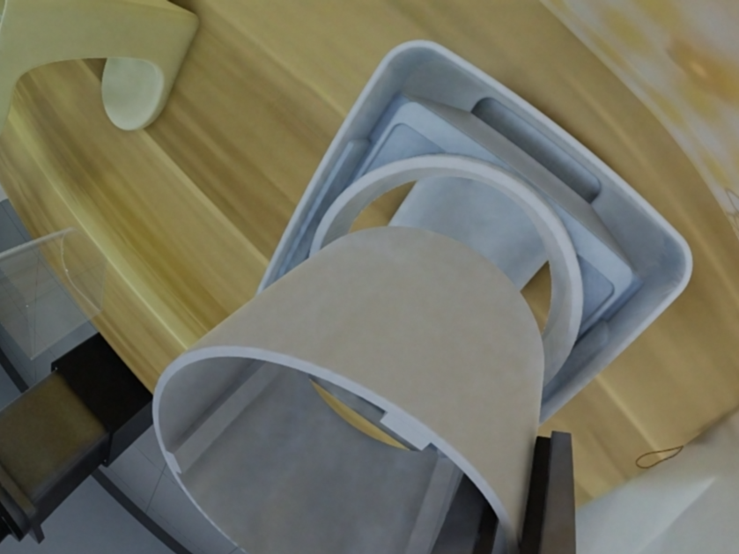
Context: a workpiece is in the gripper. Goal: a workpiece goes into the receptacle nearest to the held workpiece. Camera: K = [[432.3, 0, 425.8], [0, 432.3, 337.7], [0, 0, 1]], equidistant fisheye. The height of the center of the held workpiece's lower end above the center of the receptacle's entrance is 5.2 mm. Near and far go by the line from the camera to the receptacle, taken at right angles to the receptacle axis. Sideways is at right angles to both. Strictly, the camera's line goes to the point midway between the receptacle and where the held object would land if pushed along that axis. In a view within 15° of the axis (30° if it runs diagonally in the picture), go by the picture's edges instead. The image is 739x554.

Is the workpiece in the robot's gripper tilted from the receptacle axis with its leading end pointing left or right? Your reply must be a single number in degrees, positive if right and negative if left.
0
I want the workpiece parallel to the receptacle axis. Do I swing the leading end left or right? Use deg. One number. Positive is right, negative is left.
0
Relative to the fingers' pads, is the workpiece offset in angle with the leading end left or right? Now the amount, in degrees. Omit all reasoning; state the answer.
0 degrees
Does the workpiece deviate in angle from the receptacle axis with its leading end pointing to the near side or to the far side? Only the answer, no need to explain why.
near side
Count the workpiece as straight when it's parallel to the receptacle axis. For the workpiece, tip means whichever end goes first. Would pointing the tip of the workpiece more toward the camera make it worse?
Yes
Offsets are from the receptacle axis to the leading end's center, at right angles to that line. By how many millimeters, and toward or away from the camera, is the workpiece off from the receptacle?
21.8 mm away from the camera.
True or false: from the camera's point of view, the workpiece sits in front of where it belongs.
False
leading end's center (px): [406, 359]
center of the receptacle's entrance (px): [442, 296]
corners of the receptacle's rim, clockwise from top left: [407, 33], [700, 264], [464, 482], [246, 326]
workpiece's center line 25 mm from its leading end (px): [376, 410]
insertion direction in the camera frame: [0.24, -0.45, 0.86]
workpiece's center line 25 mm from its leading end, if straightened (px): [378, 406]
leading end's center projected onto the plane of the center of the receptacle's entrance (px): [410, 350]
